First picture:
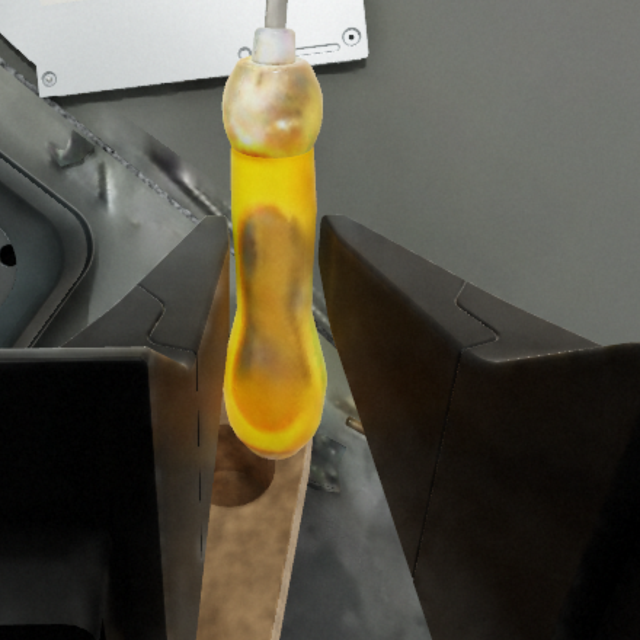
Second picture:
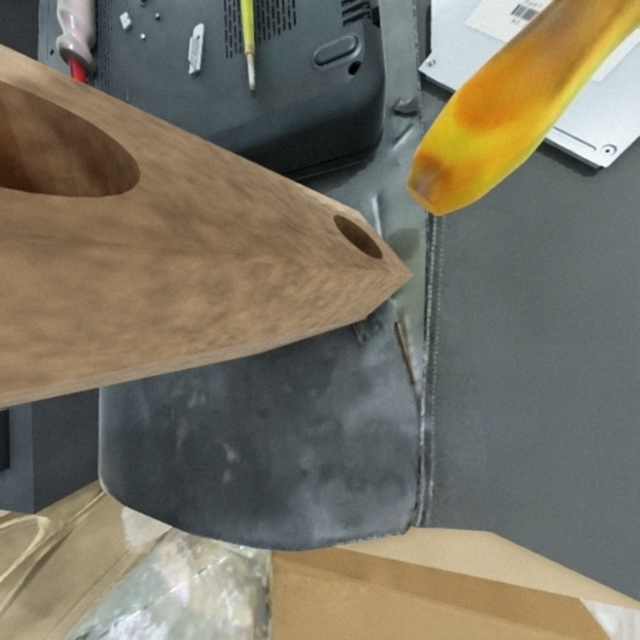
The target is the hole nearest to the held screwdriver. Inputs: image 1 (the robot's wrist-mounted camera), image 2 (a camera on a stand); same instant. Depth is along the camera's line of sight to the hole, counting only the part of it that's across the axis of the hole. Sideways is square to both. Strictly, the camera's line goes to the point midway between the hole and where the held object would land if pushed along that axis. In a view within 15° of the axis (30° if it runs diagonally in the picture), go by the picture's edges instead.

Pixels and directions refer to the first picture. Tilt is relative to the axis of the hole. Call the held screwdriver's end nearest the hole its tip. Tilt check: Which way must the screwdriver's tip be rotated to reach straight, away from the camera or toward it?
The tip must be rotated 8° away from the camera.
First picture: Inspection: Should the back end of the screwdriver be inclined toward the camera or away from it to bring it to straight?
The back end should be inclined 8° toward the camera.
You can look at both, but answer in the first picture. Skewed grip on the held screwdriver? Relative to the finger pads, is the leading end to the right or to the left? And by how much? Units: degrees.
1 deg right
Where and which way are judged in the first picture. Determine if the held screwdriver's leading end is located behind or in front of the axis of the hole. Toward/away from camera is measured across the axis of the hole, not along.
In front
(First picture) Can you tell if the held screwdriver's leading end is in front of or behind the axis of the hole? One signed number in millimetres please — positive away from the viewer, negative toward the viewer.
-7.9
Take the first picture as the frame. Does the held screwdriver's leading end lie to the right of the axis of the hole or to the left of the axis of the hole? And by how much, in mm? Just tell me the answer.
10.3 mm right
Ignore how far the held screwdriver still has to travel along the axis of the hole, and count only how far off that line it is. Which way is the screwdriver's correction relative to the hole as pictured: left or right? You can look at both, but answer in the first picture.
Left
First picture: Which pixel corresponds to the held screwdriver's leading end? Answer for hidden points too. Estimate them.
(273, 439)
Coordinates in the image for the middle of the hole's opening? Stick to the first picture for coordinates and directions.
(228, 462)
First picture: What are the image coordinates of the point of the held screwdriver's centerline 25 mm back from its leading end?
(275, 343)
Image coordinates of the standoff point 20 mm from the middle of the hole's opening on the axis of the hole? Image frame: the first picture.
(227, 406)
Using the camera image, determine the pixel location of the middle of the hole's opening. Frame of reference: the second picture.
(359, 236)
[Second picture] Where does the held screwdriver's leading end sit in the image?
(421, 201)
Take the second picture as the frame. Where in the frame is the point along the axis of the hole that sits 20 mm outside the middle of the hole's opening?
(402, 181)
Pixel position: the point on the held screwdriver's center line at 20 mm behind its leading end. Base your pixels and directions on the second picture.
(500, 117)
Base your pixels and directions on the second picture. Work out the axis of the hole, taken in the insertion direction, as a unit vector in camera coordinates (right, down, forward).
[-0.54, 0.57, 0.62]
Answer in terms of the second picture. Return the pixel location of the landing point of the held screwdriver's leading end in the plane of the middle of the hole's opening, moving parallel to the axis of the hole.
(370, 258)
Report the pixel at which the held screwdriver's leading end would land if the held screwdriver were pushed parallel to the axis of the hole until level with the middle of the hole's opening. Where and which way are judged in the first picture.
(271, 494)
